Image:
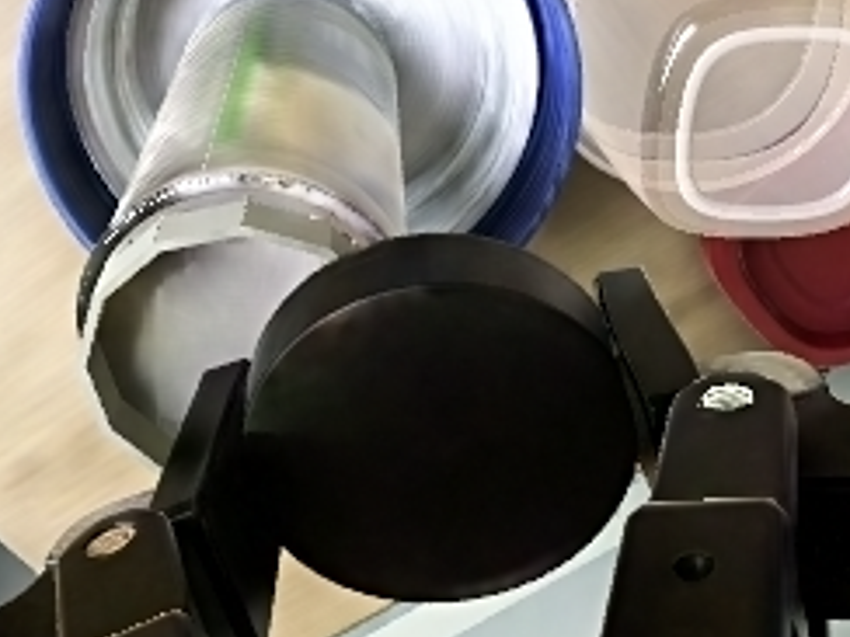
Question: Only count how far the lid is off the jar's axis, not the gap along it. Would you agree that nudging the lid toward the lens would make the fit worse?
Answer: No

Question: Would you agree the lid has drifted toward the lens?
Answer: No

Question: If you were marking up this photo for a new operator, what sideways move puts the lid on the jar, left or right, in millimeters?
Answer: Left, 26.1 mm

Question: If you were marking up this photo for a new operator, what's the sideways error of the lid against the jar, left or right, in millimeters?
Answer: Right, 26.1 mm
